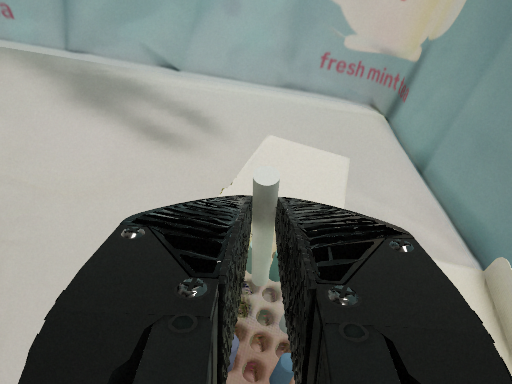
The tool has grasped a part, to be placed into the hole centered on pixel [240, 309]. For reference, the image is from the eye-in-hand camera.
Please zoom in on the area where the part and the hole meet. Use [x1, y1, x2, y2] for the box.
[160, 220, 290, 350]
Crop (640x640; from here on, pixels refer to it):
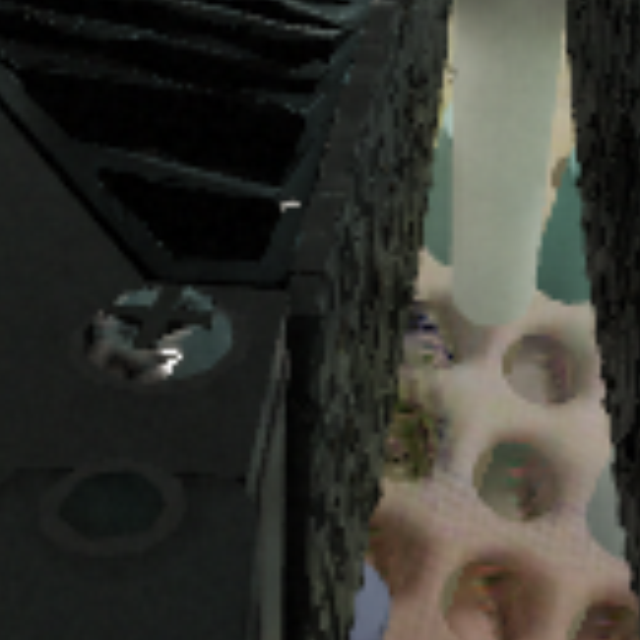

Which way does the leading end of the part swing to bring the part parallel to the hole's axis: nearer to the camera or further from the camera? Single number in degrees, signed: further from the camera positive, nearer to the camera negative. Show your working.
If it were straight, the part would be seen about 38° from end-on
It's seen about 27° from end-on
Its tail end leans 38 - 27 = 11° nearer to the camera, so its leading end points further from the camera
Answer: -11

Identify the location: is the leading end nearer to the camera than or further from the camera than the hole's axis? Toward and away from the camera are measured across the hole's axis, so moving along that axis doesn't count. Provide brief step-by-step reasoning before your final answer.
Leading end at (492, 290), hole at (397, 441)
Gap along the axis ≈ 22.0 mm
Pushed straight in, it lands at (450, 419)
Its miss has a component of 37.9 px further from the camera
Scale that way ≈ 8.66 px/mm
Offset = 37.9 / 8.66 = 4.4 mm
Answer: further

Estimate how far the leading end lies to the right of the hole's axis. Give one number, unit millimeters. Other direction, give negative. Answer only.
4.4

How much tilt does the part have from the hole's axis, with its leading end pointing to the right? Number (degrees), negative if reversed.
7
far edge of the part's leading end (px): (502, 253)
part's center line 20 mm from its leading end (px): (498, 182)
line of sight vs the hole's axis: 33°
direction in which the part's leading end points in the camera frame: [-0.02, 0.65, 0.76]
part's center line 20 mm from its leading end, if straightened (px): (536, 152)
